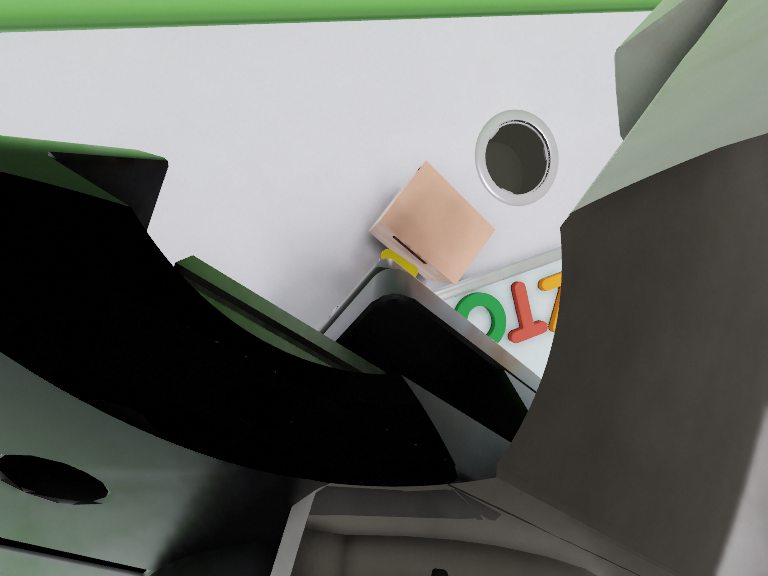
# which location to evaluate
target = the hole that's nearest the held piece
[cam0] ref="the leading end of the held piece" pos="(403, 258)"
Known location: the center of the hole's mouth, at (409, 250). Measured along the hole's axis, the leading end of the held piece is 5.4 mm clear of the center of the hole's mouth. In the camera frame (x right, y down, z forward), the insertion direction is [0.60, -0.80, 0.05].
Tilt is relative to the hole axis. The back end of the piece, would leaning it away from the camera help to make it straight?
Yes

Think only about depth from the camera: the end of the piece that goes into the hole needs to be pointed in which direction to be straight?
Toward the camera

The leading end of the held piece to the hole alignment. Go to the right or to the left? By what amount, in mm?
Right, 0.3 mm

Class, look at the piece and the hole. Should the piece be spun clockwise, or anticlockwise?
clockwise

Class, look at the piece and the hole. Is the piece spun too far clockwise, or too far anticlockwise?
anticlockwise

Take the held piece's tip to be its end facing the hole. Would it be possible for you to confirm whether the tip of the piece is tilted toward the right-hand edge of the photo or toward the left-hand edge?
It is tilted toward the left-hand edge.

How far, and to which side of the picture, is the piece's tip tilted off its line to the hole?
4° to the left

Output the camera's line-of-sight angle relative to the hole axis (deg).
76 deg

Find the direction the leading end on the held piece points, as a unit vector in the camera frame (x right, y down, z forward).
[0.52, -0.82, 0.23]

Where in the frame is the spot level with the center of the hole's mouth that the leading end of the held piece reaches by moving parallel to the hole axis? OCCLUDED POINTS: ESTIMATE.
(408, 250)
